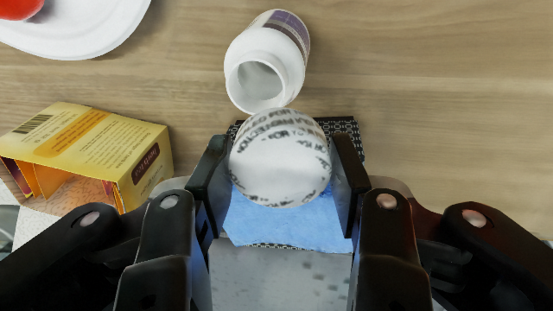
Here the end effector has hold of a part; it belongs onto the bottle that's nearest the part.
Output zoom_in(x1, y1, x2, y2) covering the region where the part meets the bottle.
zoom_in(190, 0, 400, 210)
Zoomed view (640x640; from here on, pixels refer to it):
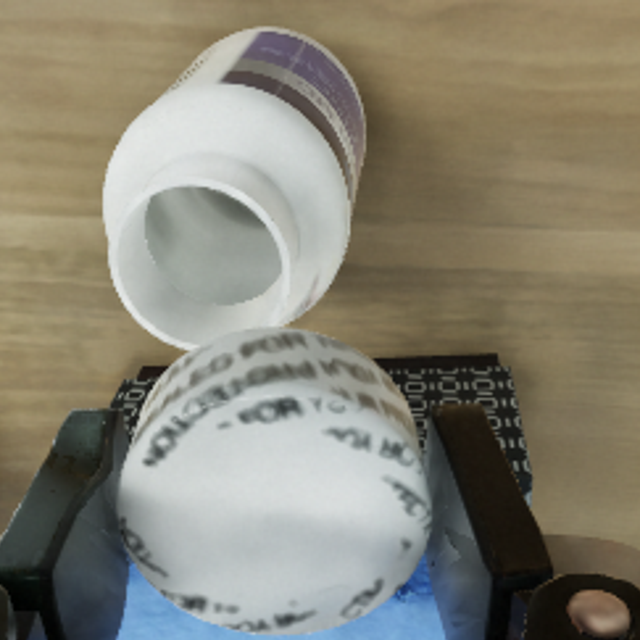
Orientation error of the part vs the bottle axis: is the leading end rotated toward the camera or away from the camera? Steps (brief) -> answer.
Leading end at (278, 448)
10 mm back along its center line: (277, 493)
If it were straight, that would be at (266, 493)
The difference has a component of 3.8 px toward the camera
At about 6.03 px/mm, that's 3.8 / 6.03 = 0.6 mm
Its back end leans asin(0.6 / 10) = 3° that way, so its leading end points away from the camera
=> away
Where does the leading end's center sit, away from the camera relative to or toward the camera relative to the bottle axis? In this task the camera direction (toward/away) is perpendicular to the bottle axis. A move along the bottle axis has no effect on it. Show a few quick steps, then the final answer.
Leading end at (278, 448), bottle at (199, 271)
Gap along the axis ≈ 33.5 mm
Pushed straight on, it lands at (306, 332)
Its miss has a component of 16.9 px away from the camera
Scale that way ≈ 5.39 px/mm
Offset = 16.9 / 5.39 = 3.1 mm
=> away
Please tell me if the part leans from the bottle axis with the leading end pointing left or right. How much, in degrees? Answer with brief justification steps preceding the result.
Leading end at (278, 448)
10 mm back along its center line: (277, 493)
If it were straight, that would be at (266, 493)
The difference has a component of 9.4 px right
At about 7.79 px/mm, that's 9.4 / 7.79 = 1.2 mm
Its back end leans asin(1.2 / 10) = 7° that way, so its leading end points left
=> left, 7°
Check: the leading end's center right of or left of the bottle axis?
right
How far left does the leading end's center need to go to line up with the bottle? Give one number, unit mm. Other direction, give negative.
20.4
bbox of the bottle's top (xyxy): [108, 176, 291, 354]
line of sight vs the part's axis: 35°
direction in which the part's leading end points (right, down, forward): [0.02, -0.60, 0.80]
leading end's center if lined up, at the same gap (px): (143, 376)
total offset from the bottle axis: 20.6 mm
